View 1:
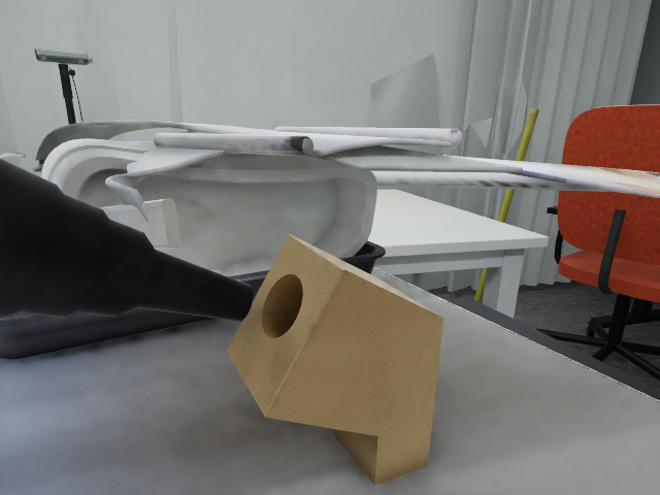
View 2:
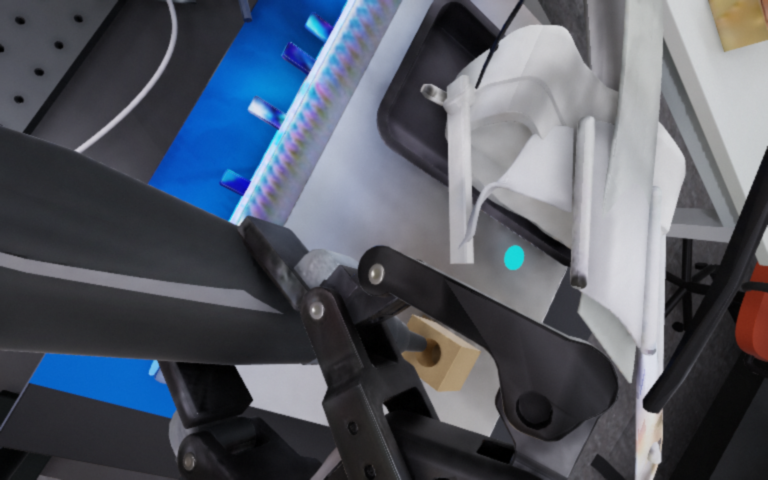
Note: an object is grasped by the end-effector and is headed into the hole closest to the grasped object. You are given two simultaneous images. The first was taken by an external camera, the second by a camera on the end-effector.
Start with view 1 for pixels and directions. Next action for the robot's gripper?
Tilt the object's tail end 5 degrees toward the top of the picture, pivoting on its leading end. Move the object 2.8 mm toward the top of the picture and 4.1 mm to the near side. Then slide it straight in.
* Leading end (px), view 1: (243, 302)
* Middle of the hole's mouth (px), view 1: (281, 305)
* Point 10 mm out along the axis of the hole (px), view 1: (250, 294)
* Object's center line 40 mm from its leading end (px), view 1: (77, 260)
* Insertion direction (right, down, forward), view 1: [0.73, 0.37, 0.58]
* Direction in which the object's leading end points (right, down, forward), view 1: [0.76, 0.30, 0.58]
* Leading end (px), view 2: (420, 343)
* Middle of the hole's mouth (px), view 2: (427, 352)
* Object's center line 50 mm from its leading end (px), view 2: (374, 332)
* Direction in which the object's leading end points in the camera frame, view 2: [0.56, 0.34, 0.76]
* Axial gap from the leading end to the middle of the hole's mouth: 9.1 mm
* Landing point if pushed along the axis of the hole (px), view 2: (425, 345)
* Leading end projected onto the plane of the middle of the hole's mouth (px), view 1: (270, 312)
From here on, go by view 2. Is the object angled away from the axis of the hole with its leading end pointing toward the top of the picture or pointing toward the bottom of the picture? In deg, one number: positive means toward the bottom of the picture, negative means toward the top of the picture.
1
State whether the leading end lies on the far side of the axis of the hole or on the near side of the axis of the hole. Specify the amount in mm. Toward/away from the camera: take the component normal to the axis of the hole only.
Far side, 2.2 mm
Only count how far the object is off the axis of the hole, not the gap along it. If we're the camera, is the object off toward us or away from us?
away from us
